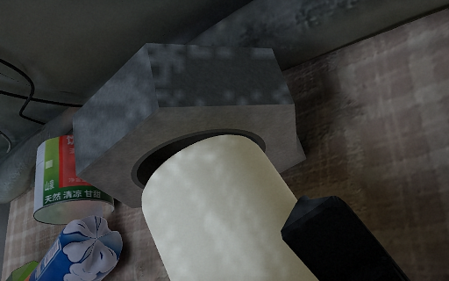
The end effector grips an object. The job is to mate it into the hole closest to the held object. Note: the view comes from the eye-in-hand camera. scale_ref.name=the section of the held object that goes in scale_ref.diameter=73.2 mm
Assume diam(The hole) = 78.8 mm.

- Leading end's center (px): (198, 172)
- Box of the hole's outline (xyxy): [136, 132, 260, 191]
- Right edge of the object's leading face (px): (249, 147)
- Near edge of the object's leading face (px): (190, 142)
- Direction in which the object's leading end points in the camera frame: [-0.47, -0.74, 0.48]
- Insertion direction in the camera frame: [-0.25, -0.86, 0.45]
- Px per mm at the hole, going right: 1.6
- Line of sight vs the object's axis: 64°
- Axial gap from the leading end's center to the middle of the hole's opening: 13.4 mm
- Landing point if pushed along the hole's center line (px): (193, 151)
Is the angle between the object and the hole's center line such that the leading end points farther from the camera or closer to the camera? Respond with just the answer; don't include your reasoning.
Farther
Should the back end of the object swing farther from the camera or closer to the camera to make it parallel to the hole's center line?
Farther
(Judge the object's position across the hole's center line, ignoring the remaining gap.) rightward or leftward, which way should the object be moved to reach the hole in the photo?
rightward
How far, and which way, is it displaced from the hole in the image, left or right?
2.0 mm left
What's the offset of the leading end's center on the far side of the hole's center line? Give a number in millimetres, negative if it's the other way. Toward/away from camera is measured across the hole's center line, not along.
-21.3
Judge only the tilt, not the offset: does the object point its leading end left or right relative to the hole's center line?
Left
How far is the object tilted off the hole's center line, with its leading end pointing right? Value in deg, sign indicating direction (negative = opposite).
-14
